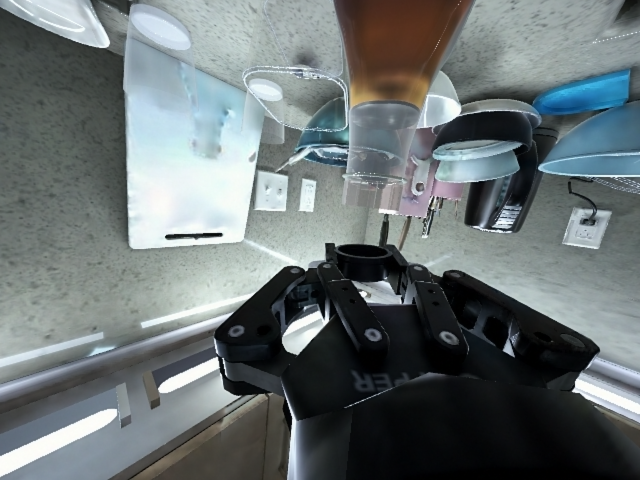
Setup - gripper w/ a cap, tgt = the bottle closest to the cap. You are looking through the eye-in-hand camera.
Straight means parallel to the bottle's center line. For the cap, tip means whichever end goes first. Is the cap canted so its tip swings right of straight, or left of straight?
Left
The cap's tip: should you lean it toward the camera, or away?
away
